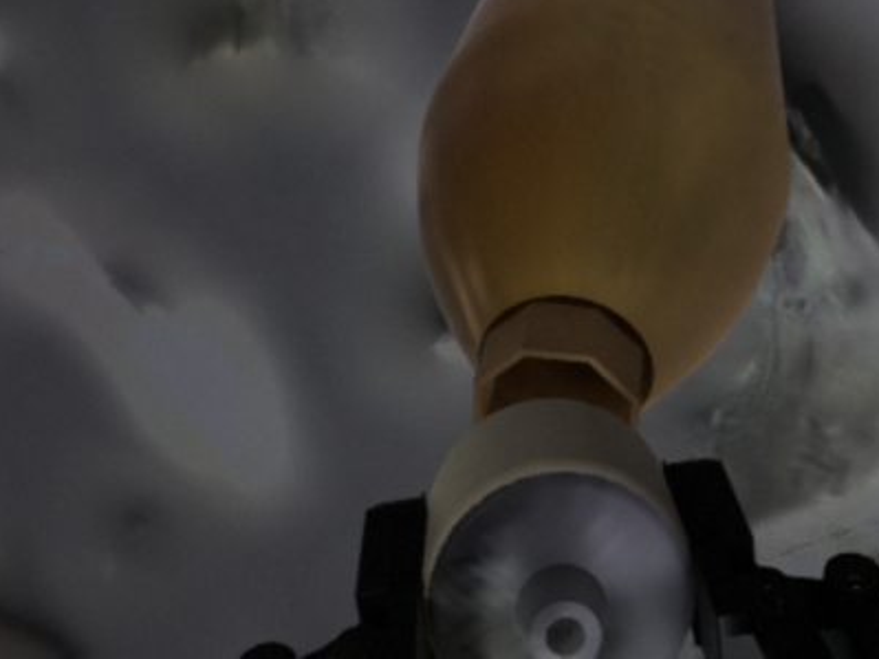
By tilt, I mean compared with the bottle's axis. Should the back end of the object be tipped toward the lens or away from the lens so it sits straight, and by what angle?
Away from the lens, 23°

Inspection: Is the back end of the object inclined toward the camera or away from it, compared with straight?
The back end is inclined 23° toward the camera.

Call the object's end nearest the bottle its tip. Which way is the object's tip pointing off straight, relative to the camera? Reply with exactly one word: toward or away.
away

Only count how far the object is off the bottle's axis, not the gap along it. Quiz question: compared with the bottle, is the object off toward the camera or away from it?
Toward it

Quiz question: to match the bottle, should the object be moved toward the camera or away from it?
Away from it

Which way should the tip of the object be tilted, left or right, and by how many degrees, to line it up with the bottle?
Right, 7 degrees

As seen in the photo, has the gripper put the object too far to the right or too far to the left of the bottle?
It has put it too far to the right.
